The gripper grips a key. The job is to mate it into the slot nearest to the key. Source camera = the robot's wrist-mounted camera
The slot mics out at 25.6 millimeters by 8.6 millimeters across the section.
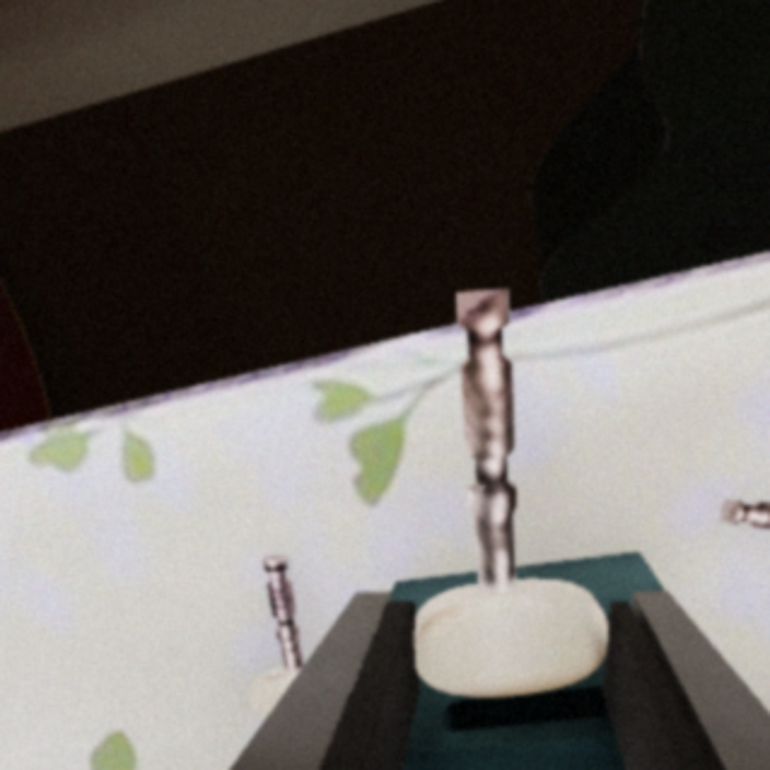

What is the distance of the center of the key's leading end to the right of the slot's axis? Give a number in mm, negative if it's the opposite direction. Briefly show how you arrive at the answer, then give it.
Leading end at [512, 687], slot at [543, 706]
Gap along the axis ≈ 2.9 mm
Pushed straight in, it lands at [515, 707]
Its miss has a component of 27.9 px to the left
Scale that way ≈ 7.91 px/mm
Offset = 27.9 / 7.91 = 3.5 mm
Answer: -3.5

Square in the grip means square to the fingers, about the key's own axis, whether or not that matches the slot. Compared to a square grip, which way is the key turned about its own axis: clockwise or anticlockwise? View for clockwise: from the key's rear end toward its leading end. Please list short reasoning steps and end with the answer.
Across its leading end, its midline runs from [444, 694] to [580, 680]
Square in the fingers, that would run from [444, 690] to [581, 683]
So it's rolled about 6° anticlockwise
Answer: anticlockwise

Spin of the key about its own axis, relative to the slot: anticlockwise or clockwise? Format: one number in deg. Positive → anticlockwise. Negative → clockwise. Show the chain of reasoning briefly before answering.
Across its leading end, its midline runs from [444, 694] to [580, 680]
Matched to the slot, that would run from [444, 689] to [582, 684]
So it's rolled about 7° anticlockwise
Answer: 7

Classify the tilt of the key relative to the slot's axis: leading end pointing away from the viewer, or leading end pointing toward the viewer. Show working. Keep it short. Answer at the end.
If it were straight, the key would be seen about 65° from end-on
It's seen about 60° from end-on
Its rear end leans 65 - 60 = 5° toward the viewer, so its leading end points away from the viewer
Answer: away

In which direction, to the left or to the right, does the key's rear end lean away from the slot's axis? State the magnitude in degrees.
right, 4°

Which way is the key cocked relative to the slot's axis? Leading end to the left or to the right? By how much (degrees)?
left, 4°

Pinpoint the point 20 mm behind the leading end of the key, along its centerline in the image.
[504, 532]

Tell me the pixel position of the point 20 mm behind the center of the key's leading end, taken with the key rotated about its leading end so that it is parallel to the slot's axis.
[492, 529]

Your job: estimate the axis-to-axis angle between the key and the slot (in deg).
6°
